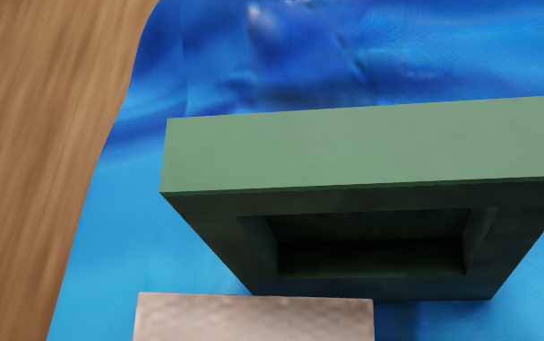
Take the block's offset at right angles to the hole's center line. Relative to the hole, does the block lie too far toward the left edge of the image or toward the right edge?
It lies too far toward the left edge.

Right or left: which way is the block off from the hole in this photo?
It's off to the left.

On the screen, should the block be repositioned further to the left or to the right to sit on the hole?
It should be repositioned further to the right.

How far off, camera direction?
19.4 mm too far from the camera.

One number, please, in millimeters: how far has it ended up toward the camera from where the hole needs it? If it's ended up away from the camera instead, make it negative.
-19.4 mm
